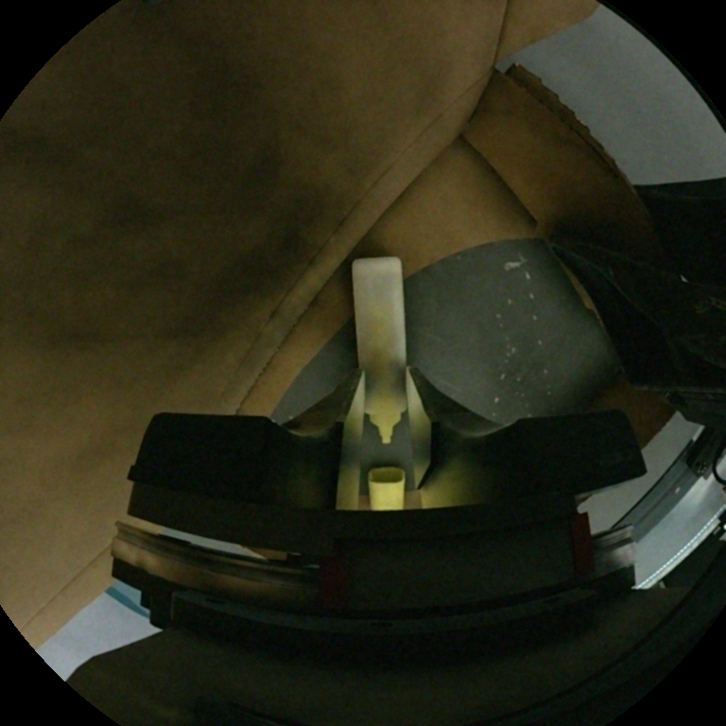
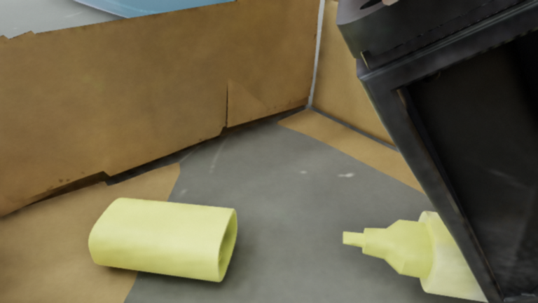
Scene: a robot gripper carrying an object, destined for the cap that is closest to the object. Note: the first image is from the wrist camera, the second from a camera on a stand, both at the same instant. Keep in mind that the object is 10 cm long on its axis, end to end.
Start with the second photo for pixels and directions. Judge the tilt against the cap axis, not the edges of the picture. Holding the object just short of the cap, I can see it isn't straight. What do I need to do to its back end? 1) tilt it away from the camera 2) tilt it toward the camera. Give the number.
2

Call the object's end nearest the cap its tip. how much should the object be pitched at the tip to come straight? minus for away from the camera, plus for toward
-3°

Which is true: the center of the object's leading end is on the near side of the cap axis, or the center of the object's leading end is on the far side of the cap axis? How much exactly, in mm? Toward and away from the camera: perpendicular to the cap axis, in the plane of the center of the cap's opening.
6.8 mm to the near side

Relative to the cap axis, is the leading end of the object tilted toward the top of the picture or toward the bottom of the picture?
Up

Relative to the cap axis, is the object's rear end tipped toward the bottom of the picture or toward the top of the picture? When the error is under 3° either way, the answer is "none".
none
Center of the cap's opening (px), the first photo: (386, 475)
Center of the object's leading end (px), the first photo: (386, 442)
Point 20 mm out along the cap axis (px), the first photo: (385, 452)
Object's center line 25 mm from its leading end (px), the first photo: (384, 403)
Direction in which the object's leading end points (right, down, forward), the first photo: [0.07, 0.94, 0.33]
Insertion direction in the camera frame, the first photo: [0.06, 0.92, 0.39]
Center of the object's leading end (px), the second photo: (343, 237)
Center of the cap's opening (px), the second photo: (228, 243)
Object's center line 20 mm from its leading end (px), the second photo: (413, 247)
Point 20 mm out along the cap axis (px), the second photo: (290, 251)
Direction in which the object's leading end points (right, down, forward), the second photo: [-0.99, -0.13, 0.10]
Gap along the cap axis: 35.2 mm
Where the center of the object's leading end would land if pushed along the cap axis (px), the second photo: (225, 224)
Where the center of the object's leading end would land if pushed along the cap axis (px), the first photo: (387, 484)

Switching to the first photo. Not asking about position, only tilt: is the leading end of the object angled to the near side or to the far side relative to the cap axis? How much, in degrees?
3° to the near side

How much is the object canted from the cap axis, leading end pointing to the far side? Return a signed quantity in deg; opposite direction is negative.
-3
